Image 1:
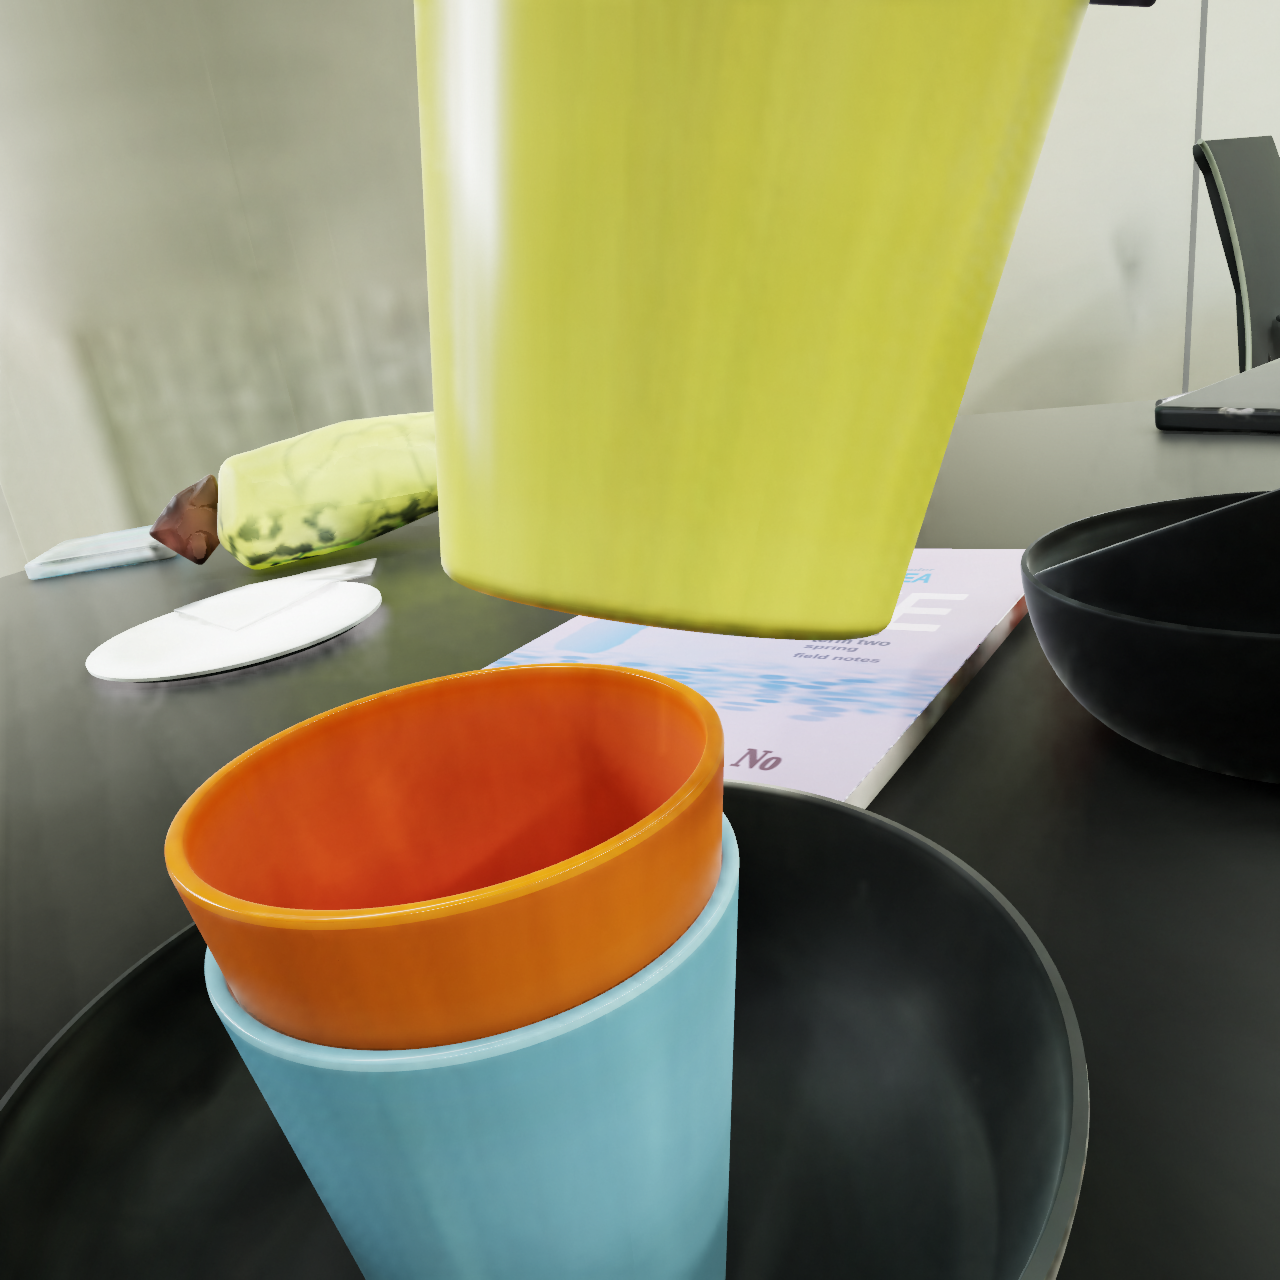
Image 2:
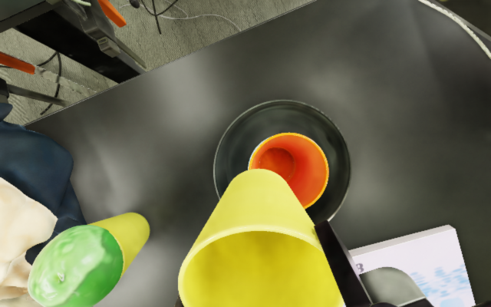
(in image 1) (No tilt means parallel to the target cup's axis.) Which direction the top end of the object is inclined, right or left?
It is inclined to the right.

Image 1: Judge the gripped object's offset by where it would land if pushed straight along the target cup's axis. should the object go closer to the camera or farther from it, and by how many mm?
farther from the camera, 16.3 mm

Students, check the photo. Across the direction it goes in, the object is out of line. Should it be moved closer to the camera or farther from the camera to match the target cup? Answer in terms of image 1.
Farther

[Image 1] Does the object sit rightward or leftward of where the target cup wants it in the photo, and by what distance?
Rightward, 31.4 mm

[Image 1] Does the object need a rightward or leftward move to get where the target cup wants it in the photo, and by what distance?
Leftward, 31.4 mm

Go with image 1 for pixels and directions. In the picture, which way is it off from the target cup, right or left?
right

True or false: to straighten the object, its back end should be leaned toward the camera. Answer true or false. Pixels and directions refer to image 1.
true
